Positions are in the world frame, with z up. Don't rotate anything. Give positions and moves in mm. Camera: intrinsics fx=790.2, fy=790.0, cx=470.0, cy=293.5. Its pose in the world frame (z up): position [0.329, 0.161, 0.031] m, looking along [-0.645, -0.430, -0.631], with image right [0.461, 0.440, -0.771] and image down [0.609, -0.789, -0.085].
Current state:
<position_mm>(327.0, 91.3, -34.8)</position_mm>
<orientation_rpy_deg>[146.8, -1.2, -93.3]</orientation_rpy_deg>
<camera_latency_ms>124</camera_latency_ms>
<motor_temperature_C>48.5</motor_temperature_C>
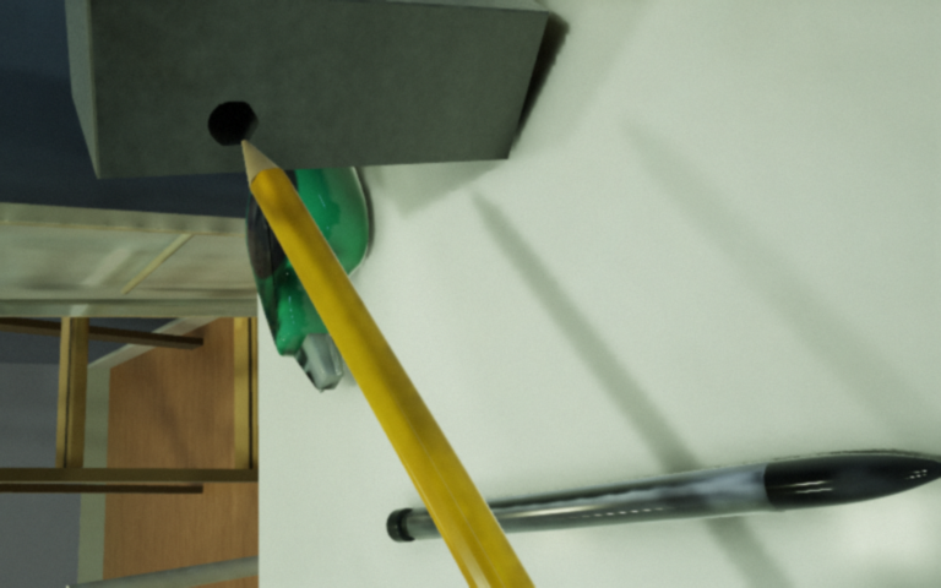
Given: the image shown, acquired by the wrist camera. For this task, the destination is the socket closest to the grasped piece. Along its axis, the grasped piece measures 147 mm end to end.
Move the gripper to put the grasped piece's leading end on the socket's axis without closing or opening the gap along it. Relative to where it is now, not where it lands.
(0.0, -2.5, -2.3)
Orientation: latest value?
[146.8, -1.2, -93.3]
